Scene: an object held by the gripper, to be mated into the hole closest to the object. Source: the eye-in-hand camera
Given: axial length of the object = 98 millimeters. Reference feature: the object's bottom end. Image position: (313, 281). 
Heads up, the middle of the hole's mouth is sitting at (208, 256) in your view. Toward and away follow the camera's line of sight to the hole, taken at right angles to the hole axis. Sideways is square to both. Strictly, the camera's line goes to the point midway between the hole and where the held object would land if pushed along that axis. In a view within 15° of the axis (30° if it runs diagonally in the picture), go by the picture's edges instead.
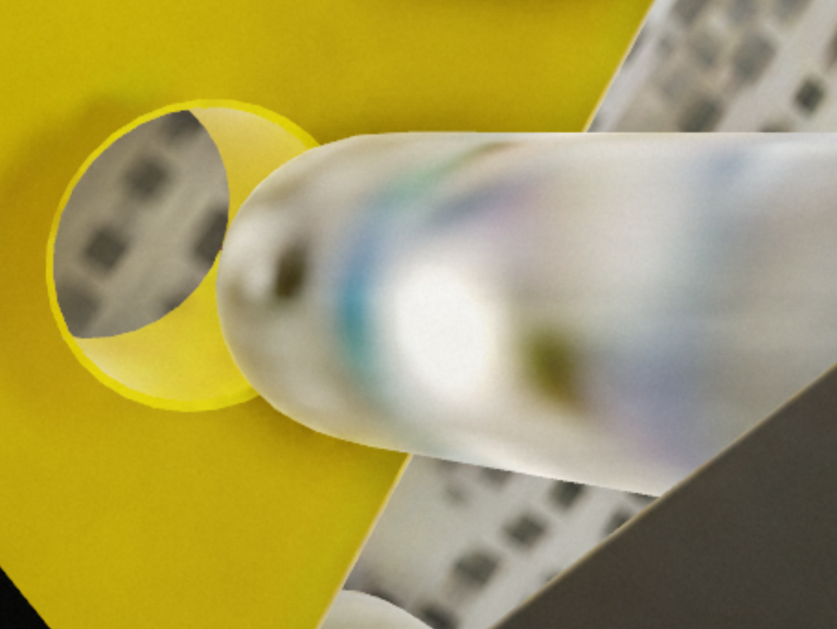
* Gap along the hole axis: 5.9 mm
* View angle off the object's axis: 33.8°

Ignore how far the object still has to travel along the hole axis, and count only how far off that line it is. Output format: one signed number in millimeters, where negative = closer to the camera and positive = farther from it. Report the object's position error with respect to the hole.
3.4
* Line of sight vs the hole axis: 22.7°

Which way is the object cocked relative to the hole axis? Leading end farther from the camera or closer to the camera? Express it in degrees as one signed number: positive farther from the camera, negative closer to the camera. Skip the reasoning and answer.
-7.3

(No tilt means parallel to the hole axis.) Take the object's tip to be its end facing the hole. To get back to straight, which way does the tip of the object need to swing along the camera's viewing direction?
Away from the camera
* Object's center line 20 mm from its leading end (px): (557, 303)
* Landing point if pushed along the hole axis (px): (269, 263)
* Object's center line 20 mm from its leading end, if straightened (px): (487, 355)
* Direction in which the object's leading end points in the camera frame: [-0.75, -0.01, 0.66]

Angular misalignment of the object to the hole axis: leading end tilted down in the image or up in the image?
Down

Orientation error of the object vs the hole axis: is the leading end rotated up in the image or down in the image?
Down
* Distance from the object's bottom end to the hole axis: 3.5 mm
